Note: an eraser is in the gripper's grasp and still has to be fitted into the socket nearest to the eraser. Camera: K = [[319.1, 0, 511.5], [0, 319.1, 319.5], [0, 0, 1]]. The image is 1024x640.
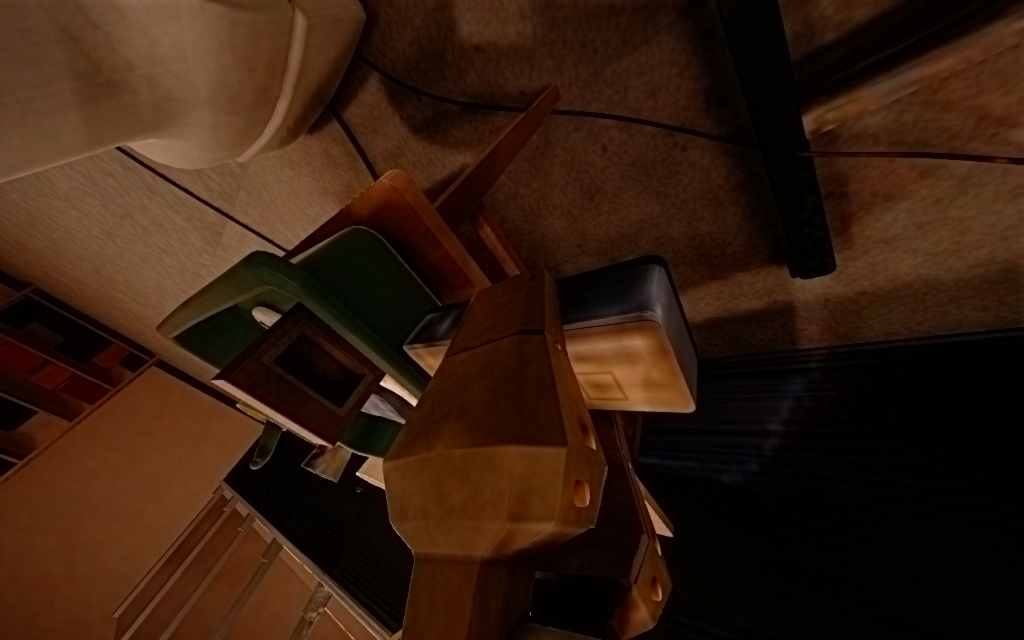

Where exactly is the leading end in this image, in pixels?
x=444, y=358
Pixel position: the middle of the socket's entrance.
x=324, y=368
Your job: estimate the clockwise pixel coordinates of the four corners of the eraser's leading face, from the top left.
x=428, y=309, x=480, y=365, x=460, y=404, x=399, y=348
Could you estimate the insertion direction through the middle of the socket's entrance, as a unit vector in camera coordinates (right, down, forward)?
[-0.79, 0.13, 0.60]
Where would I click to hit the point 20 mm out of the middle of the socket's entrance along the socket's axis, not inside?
x=336, y=367
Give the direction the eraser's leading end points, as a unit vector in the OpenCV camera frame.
[-0.77, 0.13, 0.62]
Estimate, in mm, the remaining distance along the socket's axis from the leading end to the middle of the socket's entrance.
108.3 mm
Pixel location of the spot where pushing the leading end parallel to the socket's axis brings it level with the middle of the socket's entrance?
x=357, y=365
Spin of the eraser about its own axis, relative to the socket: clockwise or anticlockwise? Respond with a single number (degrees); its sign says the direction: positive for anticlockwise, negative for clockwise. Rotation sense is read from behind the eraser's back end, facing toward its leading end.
0
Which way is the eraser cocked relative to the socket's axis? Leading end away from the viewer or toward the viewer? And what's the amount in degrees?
1° away
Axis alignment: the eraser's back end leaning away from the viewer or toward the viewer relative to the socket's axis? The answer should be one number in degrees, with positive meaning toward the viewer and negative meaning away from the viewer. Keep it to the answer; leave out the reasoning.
1
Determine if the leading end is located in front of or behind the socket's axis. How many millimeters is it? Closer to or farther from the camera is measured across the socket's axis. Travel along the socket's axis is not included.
24.7 mm behind
